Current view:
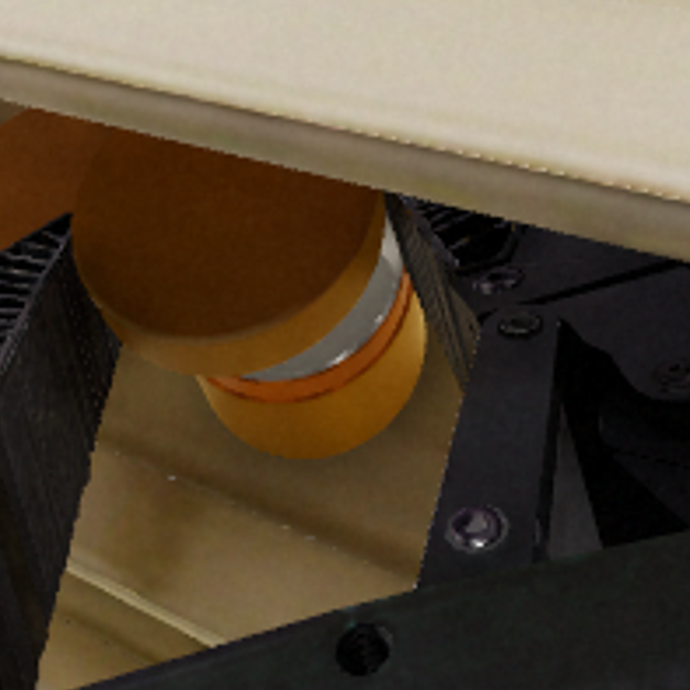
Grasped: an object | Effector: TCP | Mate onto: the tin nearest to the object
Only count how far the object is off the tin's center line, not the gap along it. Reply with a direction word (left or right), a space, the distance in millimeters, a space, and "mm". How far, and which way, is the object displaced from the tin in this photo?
left 6.2 mm
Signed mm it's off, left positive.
6.2 mm
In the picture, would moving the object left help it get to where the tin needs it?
No
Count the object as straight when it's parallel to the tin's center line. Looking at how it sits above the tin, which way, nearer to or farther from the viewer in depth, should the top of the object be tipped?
Away from the viewer
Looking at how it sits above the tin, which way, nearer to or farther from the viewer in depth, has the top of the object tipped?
Toward the viewer
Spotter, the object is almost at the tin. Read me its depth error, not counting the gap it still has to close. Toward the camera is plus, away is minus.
+13.8 mm
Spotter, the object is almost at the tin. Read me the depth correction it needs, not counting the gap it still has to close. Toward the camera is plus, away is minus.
-13.8 mm
